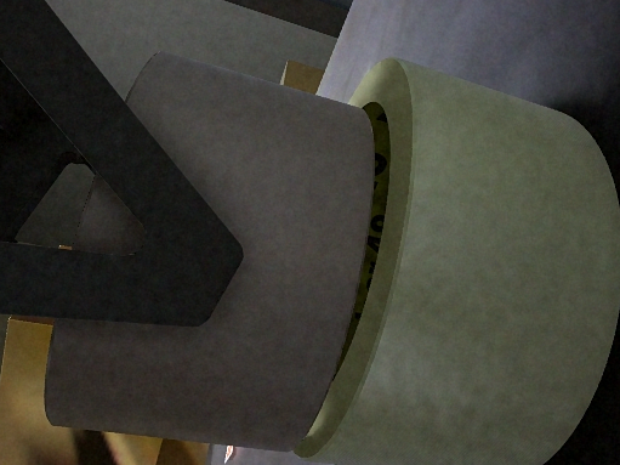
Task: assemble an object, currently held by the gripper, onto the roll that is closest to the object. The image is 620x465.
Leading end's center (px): [317, 268]
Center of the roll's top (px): [333, 244]
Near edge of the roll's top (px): [400, 252]
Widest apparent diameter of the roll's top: 413 px
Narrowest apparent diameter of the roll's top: 100 px
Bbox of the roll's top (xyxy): [280, 55, 414, 460]
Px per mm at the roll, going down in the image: 3.9
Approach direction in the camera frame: [0.93, 0.25, 0.28]
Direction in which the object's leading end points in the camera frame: [0.93, 0.24, 0.27]
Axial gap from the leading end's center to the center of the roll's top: 2.7 mm
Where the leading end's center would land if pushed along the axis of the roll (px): [327, 270]

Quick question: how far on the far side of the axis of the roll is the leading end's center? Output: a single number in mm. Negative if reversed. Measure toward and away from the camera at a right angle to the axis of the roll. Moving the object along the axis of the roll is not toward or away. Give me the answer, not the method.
0.0

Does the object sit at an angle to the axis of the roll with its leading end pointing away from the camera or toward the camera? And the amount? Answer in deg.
Toward, 1°

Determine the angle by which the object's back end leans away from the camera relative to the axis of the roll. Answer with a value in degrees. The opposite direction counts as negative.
1

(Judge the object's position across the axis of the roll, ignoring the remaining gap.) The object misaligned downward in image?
Yes
